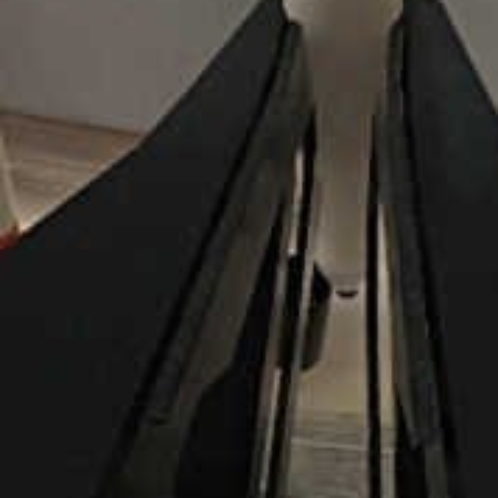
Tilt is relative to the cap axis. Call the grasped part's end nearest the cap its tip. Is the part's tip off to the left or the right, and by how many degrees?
The right, 4°
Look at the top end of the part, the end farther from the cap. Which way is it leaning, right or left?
Left
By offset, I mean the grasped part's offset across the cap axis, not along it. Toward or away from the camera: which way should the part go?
Away from the camera
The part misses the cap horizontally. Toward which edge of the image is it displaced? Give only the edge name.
right
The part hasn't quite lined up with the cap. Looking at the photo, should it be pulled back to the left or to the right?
It should be pulled back to the left.
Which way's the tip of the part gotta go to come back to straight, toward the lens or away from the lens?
Toward
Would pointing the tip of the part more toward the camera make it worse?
No
